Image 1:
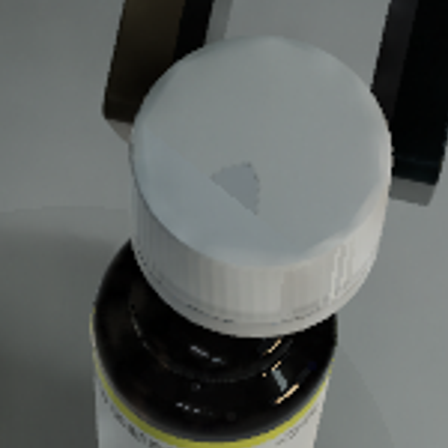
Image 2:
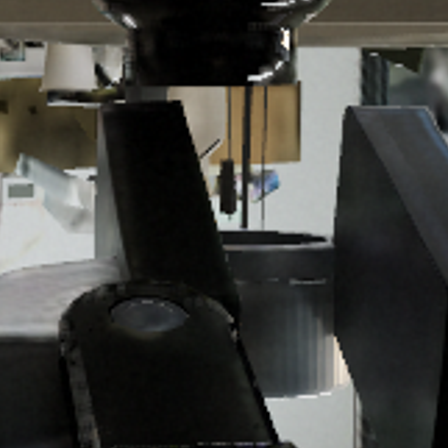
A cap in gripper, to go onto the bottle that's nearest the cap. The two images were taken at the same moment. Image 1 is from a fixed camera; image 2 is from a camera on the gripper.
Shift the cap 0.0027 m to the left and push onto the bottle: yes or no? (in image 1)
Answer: Yes. It's already straight, so go ahead.
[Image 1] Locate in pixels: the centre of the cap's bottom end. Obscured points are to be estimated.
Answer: [255, 222]
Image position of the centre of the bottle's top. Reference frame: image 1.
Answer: [218, 282]
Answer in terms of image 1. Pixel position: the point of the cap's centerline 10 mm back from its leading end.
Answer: [259, 169]
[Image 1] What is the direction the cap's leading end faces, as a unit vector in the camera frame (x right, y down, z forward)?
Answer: [-0.02, 0.31, 0.95]
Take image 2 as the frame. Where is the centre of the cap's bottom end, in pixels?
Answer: [240, 237]
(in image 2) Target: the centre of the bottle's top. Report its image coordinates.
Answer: [211, 84]
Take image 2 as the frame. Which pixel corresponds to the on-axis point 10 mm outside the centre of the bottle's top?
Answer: [211, 190]
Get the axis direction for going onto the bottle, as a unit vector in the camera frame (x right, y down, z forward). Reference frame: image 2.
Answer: [-0.01, -1.00, -0.07]
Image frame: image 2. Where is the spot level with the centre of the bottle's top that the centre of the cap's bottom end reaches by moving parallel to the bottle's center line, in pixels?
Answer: [240, 84]
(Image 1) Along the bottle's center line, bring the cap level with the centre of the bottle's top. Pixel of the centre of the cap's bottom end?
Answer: [247, 286]
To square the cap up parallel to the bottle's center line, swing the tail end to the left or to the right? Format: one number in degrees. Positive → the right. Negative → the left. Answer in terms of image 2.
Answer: 1
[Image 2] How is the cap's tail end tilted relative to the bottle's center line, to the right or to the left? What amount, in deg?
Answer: left, 1°
